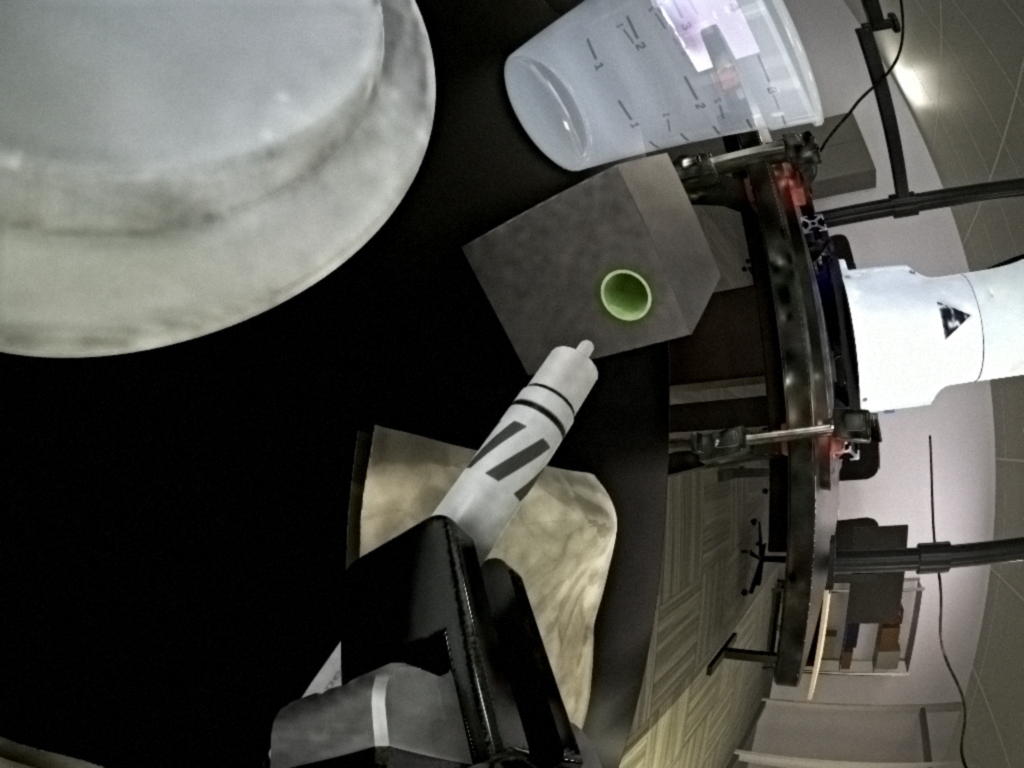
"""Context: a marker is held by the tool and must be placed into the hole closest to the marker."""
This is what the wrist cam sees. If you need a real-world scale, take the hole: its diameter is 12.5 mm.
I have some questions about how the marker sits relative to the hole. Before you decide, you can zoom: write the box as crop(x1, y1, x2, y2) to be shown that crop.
crop(420, 230, 780, 590)
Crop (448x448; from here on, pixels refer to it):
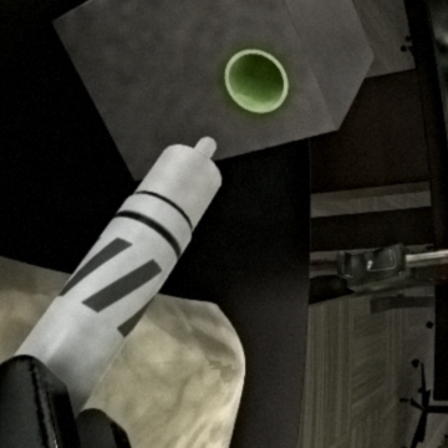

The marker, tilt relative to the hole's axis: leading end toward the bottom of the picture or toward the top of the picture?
up

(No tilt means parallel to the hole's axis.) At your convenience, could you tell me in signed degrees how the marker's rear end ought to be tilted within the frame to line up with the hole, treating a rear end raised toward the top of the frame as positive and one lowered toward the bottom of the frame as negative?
+18°

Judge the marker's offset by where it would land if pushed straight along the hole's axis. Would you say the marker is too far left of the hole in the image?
No

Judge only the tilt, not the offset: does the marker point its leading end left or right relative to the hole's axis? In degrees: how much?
right, 1°

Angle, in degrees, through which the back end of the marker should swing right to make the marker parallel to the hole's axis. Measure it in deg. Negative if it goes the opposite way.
1

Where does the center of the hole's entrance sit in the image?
(255, 81)

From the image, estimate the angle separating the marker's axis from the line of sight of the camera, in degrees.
53°

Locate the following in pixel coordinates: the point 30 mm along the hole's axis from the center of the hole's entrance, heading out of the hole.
(196, 141)

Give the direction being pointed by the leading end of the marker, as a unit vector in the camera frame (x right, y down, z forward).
[0.53, -0.71, 0.46]

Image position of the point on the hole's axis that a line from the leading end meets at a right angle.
(202, 136)

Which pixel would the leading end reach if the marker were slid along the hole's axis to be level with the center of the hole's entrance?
(263, 84)
